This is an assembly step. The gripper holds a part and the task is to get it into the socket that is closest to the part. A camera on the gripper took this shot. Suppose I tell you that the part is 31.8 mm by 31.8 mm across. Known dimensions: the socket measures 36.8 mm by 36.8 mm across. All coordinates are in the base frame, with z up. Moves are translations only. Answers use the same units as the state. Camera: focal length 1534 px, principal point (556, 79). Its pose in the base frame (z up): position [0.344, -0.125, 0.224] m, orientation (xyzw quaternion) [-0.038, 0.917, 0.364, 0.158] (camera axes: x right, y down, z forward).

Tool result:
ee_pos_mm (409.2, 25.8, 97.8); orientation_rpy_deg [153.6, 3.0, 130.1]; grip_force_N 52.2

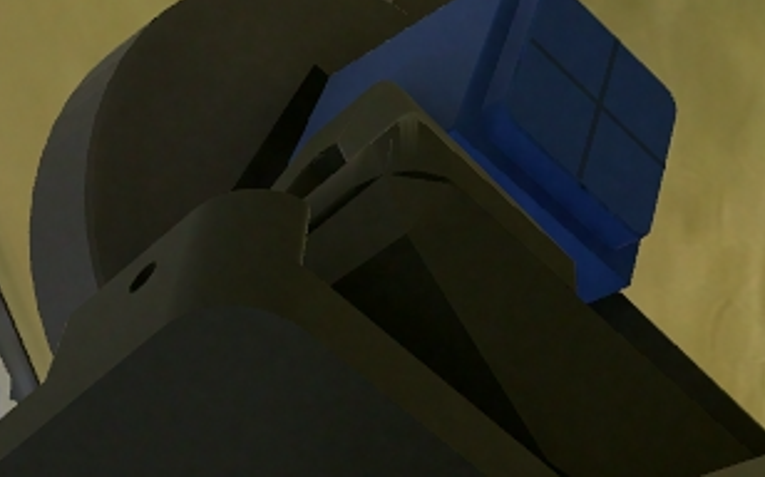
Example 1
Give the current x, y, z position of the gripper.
(409.2, 25.8, 97.8)

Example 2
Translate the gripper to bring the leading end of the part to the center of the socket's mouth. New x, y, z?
(413.3, 29.6, 97.4)
